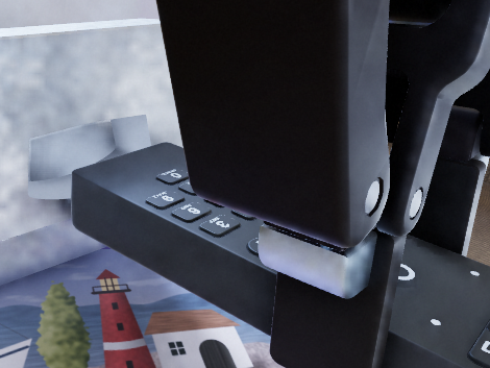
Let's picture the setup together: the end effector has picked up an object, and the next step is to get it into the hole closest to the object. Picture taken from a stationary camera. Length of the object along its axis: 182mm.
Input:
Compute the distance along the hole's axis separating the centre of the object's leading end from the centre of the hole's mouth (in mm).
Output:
3.6 mm
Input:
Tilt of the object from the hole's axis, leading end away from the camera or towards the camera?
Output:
towards
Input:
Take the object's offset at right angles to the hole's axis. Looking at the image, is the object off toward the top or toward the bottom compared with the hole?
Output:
It's off toward the bottom of the image.
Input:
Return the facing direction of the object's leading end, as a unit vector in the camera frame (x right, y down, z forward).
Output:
[-0.74, -0.30, 0.60]
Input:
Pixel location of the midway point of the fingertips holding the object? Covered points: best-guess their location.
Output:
[370, 329]
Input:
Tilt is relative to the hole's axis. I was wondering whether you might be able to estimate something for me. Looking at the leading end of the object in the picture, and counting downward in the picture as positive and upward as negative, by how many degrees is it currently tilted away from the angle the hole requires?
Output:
-2°
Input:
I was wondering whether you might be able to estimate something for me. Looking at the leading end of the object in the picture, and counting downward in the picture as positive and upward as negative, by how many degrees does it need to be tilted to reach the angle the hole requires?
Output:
+2°
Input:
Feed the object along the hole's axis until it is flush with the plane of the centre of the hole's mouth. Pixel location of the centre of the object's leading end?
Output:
[112, 181]
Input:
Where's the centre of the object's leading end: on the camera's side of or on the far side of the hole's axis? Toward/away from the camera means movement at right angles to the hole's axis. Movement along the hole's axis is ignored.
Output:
far side
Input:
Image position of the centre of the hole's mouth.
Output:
[94, 158]
